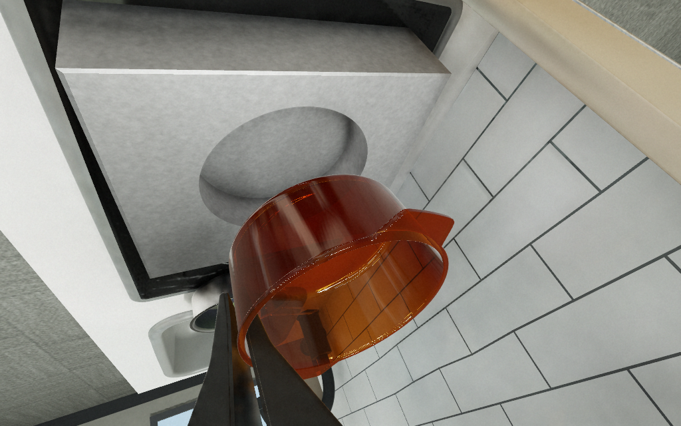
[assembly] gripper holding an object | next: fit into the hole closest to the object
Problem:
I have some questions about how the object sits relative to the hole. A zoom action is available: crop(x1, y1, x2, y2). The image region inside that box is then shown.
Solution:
crop(150, 40, 510, 400)
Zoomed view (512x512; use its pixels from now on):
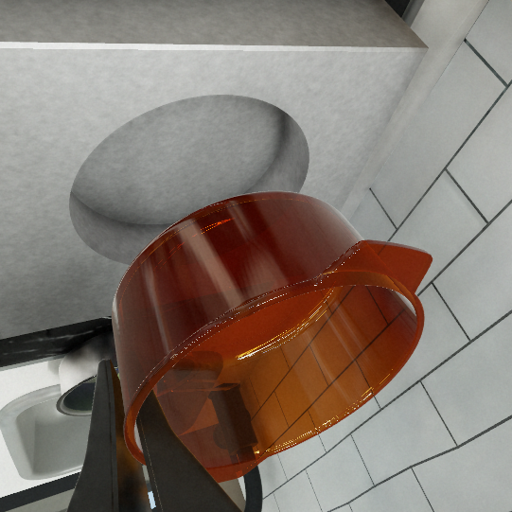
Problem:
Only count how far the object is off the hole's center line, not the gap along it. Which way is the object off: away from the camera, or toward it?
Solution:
away
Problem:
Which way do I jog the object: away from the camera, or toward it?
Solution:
toward
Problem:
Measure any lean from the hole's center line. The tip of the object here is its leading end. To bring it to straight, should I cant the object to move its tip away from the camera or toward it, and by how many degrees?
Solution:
Tip toward the camera, 10.8°
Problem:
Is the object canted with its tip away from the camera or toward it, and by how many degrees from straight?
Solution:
Tip away from the camera, 10.8°
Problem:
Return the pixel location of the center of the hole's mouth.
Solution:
(198, 196)
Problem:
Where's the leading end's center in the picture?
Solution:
(239, 287)
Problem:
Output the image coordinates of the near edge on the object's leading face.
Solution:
(204, 202)
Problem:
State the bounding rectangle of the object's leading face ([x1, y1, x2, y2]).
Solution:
[113, 188, 348, 362]
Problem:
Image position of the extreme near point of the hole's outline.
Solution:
(161, 105)
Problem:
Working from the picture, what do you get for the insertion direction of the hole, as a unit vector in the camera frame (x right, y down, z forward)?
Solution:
[-0.37, -0.79, 0.50]
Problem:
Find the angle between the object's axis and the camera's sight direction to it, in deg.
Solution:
52.6 degrees
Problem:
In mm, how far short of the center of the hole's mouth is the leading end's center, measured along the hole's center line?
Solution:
37 mm
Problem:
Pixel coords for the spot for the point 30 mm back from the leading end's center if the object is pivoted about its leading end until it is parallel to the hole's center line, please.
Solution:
(274, 373)
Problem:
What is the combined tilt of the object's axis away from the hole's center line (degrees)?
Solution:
11.0 degrees
